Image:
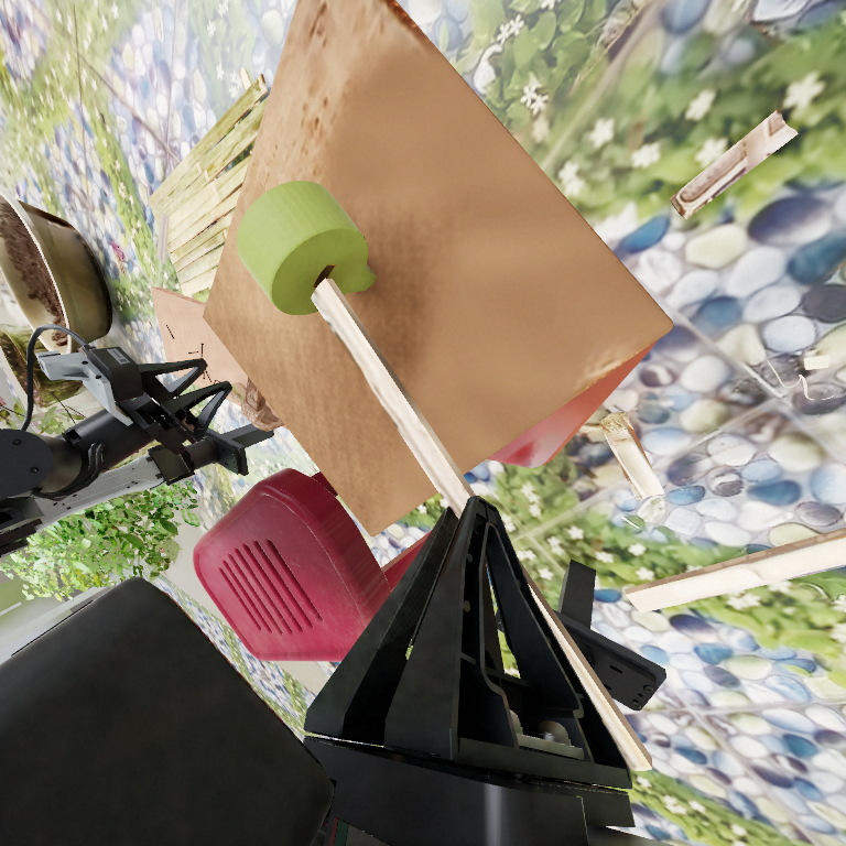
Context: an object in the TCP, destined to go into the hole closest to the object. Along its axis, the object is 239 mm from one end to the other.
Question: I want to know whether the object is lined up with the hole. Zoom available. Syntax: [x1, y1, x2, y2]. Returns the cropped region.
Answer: [240, 230, 380, 370]
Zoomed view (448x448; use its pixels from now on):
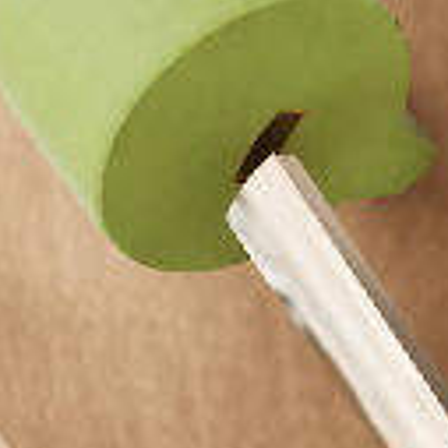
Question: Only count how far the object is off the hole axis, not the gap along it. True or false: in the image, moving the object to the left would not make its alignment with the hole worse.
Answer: False
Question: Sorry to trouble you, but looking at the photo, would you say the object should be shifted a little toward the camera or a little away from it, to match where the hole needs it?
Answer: away
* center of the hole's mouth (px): (265, 149)
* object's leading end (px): (256, 188)
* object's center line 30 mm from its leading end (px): (375, 366)
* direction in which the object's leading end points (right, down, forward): [-0.55, -0.83, 0.04]
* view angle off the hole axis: 58°
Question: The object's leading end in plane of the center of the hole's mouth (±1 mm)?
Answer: no
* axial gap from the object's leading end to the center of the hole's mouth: 6 mm
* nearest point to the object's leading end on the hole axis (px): (290, 182)
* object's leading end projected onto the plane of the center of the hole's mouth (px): (231, 154)
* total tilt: 3°
